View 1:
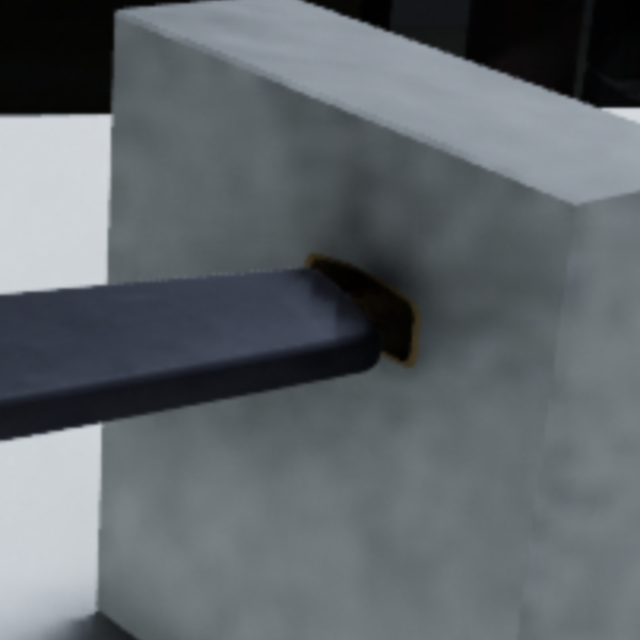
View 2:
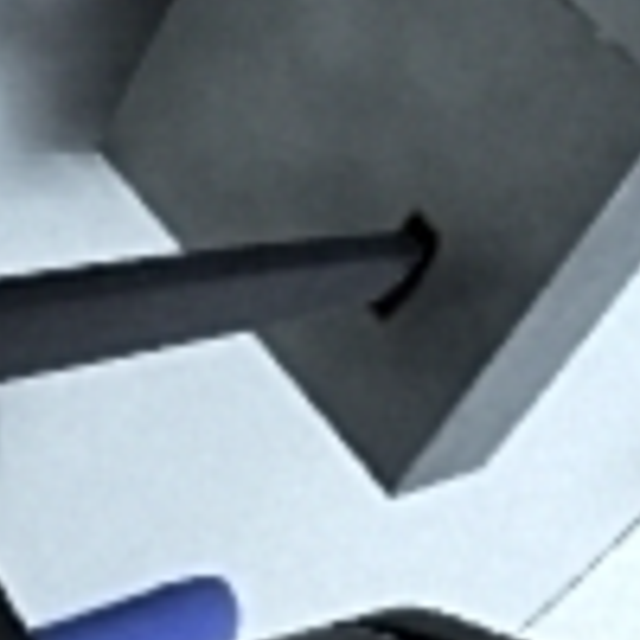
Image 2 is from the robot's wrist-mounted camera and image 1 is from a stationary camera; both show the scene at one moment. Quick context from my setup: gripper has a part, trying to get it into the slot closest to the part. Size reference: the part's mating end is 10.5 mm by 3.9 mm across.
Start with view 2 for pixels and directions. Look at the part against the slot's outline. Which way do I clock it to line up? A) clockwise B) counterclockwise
B
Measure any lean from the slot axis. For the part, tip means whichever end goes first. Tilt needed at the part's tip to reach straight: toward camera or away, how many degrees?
Toward, 5°
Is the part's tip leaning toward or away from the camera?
It's leaning away from the camera.
